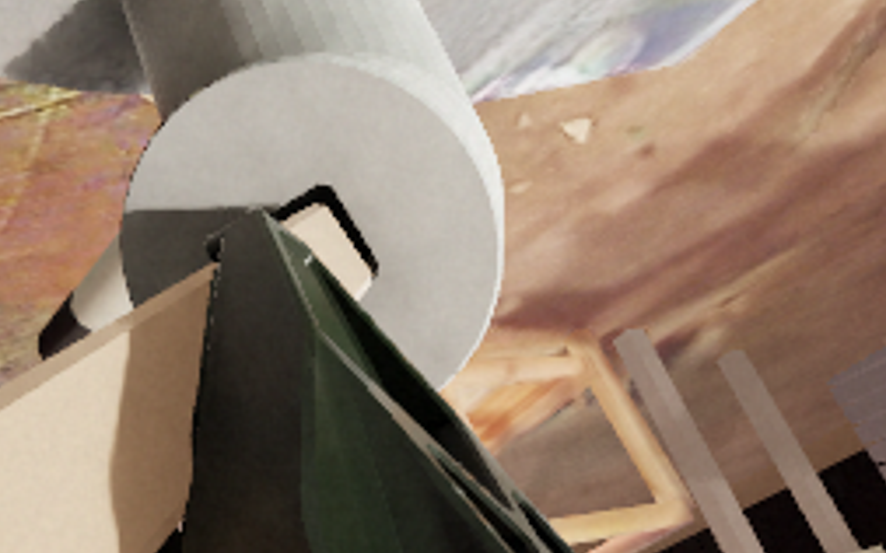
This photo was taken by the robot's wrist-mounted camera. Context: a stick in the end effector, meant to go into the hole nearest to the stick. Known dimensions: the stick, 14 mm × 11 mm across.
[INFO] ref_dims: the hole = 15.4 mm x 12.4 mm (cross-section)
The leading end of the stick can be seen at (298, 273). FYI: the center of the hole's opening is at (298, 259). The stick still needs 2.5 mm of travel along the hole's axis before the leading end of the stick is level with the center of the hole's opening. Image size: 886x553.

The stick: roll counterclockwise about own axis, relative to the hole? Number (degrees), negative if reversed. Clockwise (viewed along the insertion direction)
4
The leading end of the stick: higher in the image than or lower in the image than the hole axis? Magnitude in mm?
Lower, 1.1 mm
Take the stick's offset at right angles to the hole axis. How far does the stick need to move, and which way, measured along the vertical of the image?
1.1 mm toward the top
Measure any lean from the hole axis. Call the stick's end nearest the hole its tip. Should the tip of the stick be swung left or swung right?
It should be swung left.
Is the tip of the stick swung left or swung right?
It's swung right.
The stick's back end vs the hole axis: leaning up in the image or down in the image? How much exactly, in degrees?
Up, 2 degrees
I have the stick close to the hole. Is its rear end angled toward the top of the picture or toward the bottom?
Top
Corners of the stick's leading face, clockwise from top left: (223, 267), (320, 198), (377, 281), (277, 344)
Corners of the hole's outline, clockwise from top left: (216, 246), (327, 178), (384, 272), (271, 334)
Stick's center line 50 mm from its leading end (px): (108, 432)
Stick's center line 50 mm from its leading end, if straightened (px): (138, 466)
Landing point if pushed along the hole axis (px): (302, 268)
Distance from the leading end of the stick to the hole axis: 1.2 mm
